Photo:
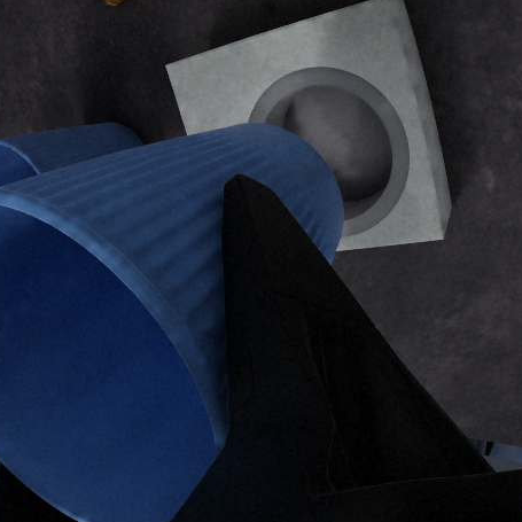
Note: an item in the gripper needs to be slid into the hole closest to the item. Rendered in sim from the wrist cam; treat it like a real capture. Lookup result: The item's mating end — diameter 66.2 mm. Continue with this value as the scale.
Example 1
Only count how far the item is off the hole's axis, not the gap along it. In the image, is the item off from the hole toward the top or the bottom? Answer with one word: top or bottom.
top
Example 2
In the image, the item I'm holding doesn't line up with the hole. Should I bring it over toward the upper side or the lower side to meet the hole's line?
lower
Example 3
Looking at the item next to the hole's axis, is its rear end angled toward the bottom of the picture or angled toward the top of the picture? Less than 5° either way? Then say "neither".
neither
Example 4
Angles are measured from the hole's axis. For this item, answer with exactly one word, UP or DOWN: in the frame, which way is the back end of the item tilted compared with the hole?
DOWN
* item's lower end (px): [262, 205]
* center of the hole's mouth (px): [323, 155]
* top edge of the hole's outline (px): [331, 85]
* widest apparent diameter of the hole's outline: 141 px
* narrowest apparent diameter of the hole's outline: 128 px
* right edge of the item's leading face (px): [343, 227]
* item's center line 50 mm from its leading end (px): [189, 269]
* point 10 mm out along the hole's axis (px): [317, 160]
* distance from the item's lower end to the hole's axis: 6.5 mm
